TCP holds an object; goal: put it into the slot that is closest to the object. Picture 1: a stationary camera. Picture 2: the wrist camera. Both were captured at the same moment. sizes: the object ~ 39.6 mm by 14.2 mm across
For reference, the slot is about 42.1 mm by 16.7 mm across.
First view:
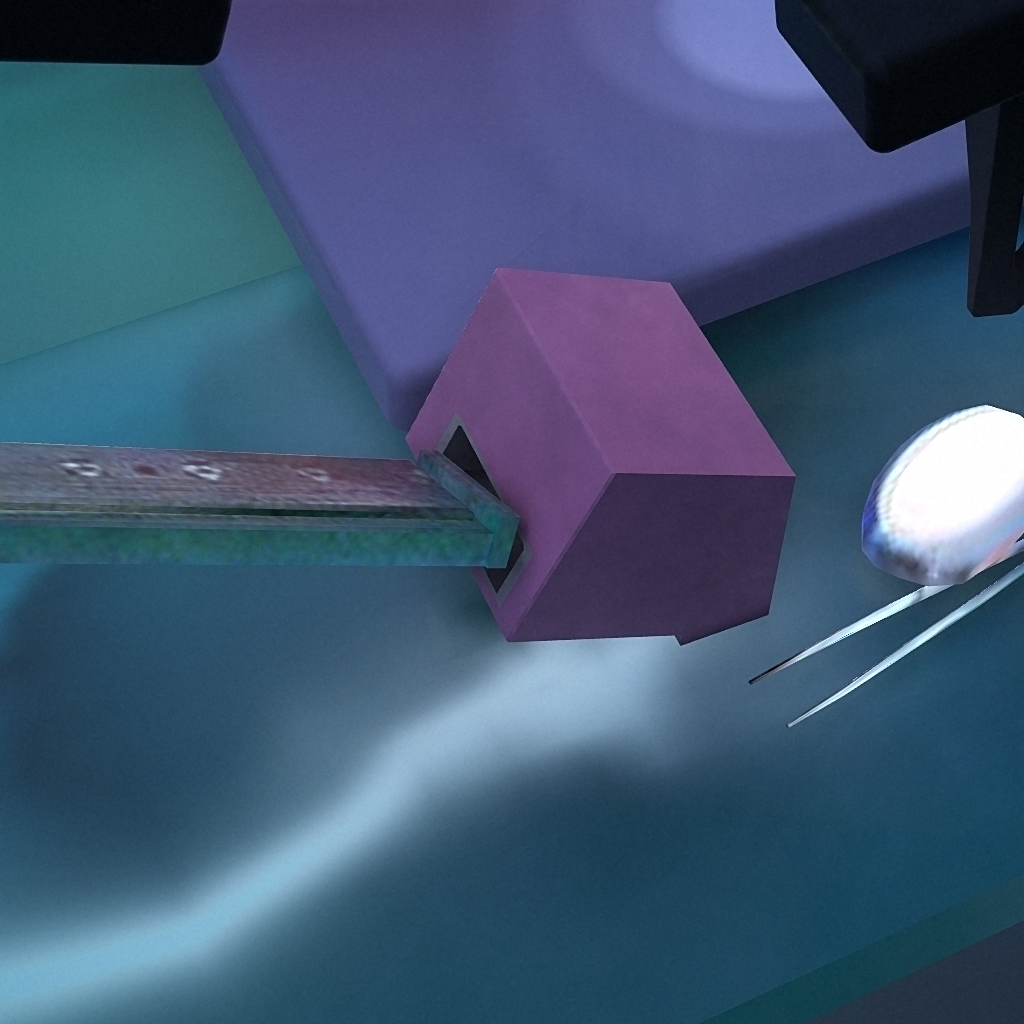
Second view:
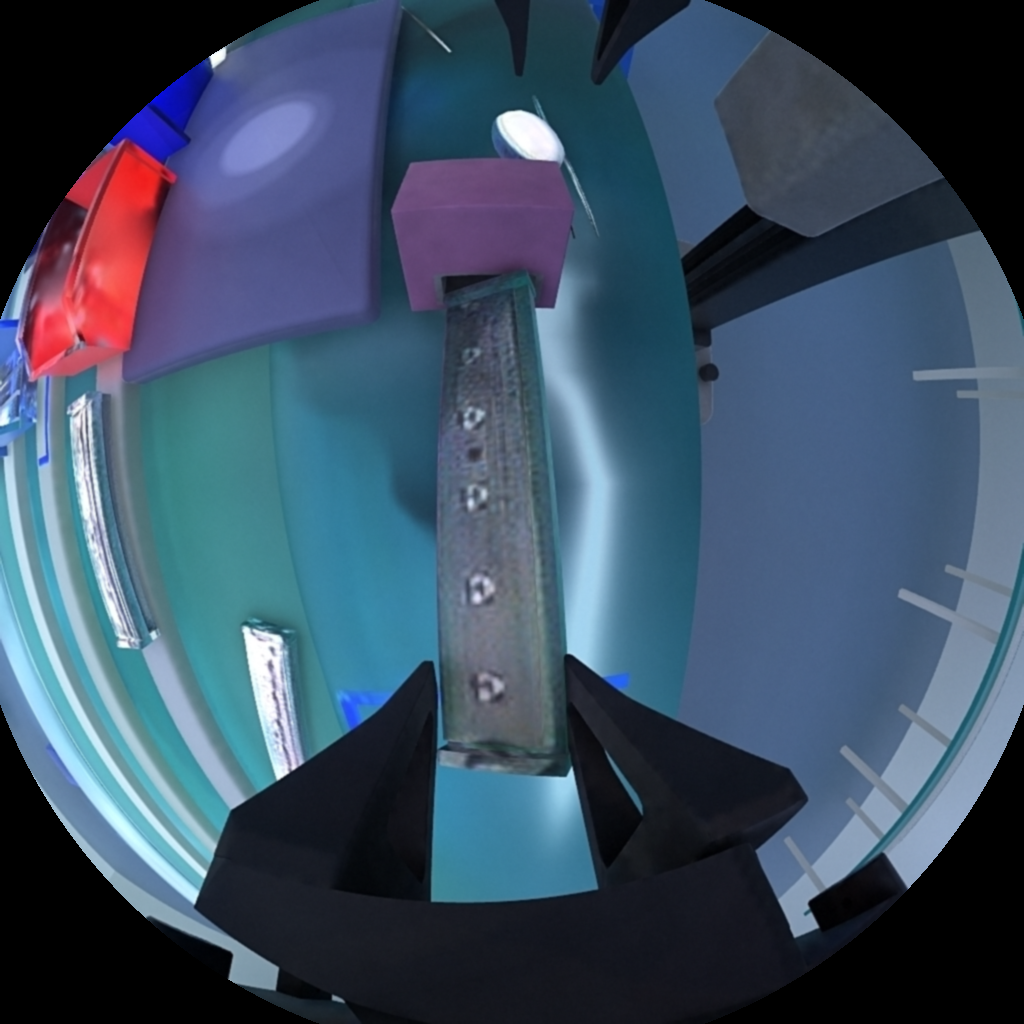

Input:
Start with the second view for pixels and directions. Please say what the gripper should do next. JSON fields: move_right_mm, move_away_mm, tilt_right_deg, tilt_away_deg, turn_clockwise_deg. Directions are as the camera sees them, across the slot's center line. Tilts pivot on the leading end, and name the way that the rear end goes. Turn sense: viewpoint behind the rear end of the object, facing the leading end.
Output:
{"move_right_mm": -0.1, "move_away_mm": 0.2, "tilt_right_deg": 0, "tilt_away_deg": 2, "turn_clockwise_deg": 22}
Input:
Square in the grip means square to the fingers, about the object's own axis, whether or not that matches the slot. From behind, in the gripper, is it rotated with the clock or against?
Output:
against
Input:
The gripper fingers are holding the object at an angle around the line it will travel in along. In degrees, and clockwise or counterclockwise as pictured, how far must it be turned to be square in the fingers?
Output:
23 degrees, clockwise
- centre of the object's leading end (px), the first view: (471, 506)
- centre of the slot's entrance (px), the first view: (477, 507)
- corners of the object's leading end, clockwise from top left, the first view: (438, 448), (521, 514), (505, 568), (424, 499)
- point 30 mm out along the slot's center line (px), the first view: (372, 506)
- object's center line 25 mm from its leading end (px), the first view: (384, 504)
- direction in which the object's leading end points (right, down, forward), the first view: [0.81, 0.02, 0.58]
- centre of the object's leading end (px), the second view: (488, 290)
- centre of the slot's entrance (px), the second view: (488, 288)
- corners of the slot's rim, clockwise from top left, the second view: (440, 276), (536, 275), (532, 301), (444, 302)
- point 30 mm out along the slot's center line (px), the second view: (489, 333)
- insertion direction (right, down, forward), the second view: [-0.04, -0.96, 0.27]
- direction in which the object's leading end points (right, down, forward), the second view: [-0.05, -0.95, 0.29]
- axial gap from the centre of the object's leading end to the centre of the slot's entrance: 2.1 mm
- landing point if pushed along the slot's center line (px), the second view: (488, 287)
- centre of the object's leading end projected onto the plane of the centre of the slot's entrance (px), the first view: (478, 506)
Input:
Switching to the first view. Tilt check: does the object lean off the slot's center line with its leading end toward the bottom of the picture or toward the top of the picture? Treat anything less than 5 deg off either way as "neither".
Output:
neither
